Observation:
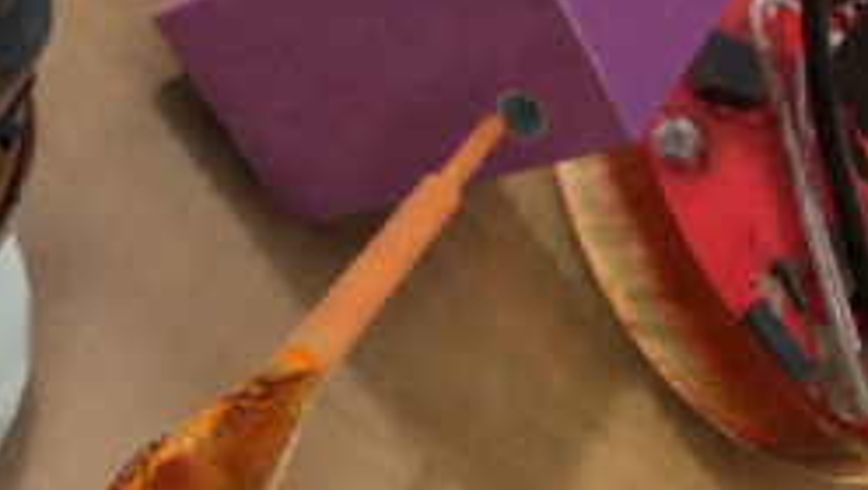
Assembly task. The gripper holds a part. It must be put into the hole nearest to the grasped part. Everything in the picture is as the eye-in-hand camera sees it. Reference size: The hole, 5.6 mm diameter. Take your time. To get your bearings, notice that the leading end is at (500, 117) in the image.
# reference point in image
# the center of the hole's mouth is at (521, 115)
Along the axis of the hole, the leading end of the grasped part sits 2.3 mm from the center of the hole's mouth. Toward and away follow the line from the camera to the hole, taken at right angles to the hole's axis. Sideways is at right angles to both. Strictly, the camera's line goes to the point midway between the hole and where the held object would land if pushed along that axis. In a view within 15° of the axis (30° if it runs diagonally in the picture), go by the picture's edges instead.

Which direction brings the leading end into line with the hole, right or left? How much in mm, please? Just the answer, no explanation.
right, 1.7 mm
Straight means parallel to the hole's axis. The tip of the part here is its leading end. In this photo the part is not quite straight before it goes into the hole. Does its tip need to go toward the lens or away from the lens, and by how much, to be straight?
Toward the lens, 2.9°
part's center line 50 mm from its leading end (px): (262, 414)
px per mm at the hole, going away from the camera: 6.7
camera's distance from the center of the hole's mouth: 15.5 cm
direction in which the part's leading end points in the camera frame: [0.46, -0.61, 0.64]
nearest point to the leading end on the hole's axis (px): (512, 127)
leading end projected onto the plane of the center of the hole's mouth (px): (509, 106)
